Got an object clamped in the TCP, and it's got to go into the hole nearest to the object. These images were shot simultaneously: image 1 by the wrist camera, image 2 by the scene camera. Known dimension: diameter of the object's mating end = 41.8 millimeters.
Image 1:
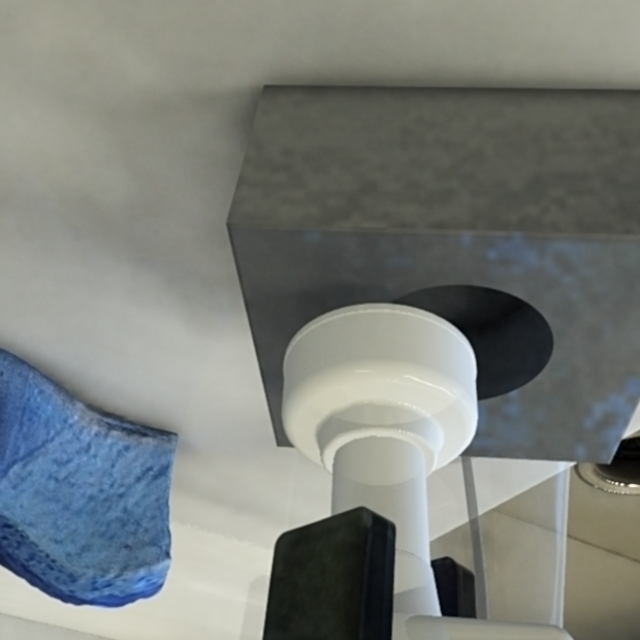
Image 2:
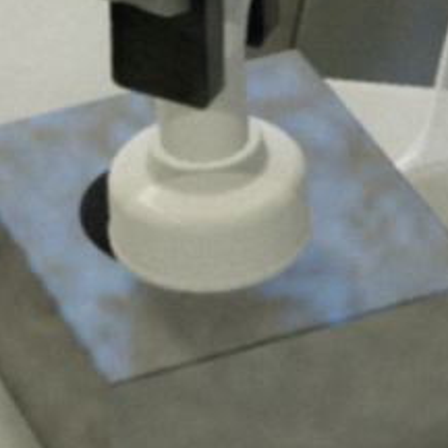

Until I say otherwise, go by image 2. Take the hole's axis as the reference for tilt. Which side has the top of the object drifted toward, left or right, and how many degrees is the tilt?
Left, 4.0°

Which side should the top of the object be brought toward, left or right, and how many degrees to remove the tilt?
Right, 4.0°

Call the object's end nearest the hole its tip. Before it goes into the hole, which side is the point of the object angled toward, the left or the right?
It's angled toward the right.

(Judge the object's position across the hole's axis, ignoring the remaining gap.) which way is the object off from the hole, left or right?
right

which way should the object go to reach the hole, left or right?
left

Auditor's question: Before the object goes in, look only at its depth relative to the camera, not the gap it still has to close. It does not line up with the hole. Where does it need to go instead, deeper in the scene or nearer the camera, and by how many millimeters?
Deeper in the scene, 15.6 mm

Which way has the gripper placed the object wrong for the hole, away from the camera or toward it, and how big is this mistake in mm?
Toward the camera, 15.6 mm.
